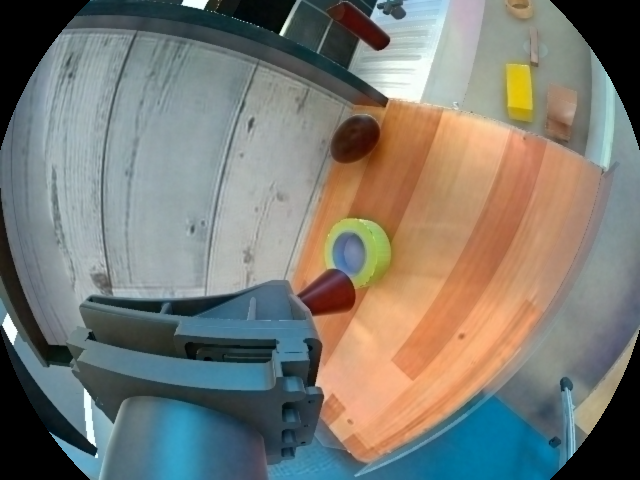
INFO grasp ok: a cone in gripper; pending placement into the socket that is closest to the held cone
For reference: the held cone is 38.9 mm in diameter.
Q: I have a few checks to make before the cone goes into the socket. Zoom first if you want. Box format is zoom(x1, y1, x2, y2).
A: zoom(240, 190, 430, 380)
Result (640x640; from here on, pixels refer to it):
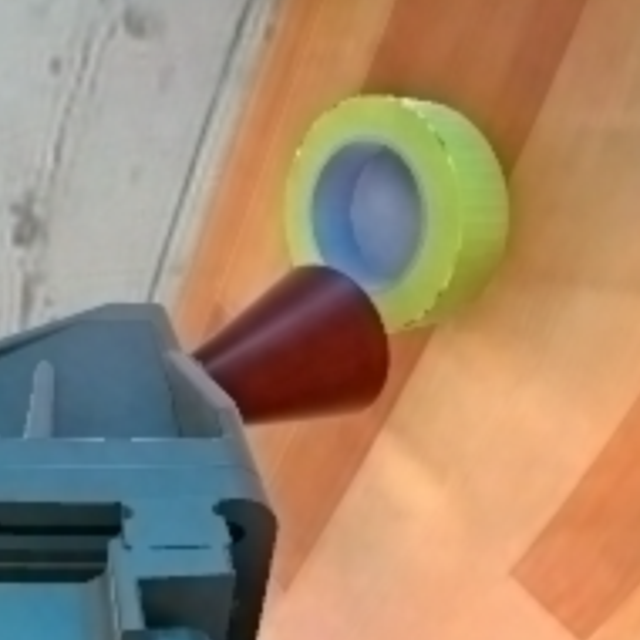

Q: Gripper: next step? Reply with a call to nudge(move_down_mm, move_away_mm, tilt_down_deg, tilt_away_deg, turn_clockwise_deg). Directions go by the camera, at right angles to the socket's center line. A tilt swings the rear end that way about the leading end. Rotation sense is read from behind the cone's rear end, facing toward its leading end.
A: nudge(-30.9, 3.9, -9, 3, 0)

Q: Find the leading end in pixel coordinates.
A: x=326, y=340

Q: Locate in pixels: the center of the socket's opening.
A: x=363, y=215

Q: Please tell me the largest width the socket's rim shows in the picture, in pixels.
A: 150

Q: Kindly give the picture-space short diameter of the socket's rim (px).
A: 111

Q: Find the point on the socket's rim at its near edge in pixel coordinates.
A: x=421, y=203

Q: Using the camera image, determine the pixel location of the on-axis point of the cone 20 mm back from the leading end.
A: x=269, y=365

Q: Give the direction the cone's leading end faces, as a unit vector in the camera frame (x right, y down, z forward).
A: [0.69, -0.12, 0.71]

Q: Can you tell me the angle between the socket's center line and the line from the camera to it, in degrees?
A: 42

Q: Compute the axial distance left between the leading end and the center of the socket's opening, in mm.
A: 22

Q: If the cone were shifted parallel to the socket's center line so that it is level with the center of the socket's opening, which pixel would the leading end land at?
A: x=387, y=328
